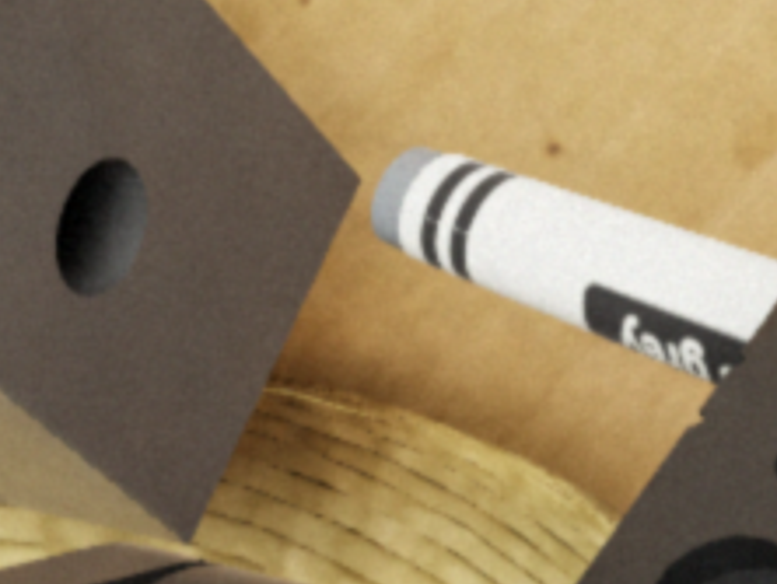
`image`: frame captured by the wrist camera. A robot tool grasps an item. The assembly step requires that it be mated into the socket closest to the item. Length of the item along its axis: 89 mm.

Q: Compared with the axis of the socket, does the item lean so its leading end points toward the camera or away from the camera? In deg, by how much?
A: 17° away
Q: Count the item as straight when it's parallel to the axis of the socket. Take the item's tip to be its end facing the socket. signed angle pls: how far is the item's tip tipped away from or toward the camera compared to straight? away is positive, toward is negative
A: +17°
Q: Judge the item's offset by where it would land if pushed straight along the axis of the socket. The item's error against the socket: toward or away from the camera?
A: Away
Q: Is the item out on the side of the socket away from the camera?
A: Yes
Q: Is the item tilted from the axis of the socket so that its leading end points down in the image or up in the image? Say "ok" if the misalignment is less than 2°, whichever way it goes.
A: Up
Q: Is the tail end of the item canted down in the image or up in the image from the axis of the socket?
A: Down
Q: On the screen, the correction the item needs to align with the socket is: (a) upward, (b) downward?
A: (b) downward
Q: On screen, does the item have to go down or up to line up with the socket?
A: Down
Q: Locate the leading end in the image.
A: (402, 193)
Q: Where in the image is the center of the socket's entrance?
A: (102, 227)
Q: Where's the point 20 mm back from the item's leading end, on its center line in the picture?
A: (560, 252)
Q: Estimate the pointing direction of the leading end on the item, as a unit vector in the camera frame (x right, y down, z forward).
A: [-0.53, -0.22, 0.82]
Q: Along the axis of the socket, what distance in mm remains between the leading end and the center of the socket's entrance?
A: 27.4 mm
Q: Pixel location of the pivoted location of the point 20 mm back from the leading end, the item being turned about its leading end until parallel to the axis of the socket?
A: (623, 207)
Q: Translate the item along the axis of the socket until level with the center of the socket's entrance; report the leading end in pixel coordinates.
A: (150, 177)
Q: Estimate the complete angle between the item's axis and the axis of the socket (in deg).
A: 20
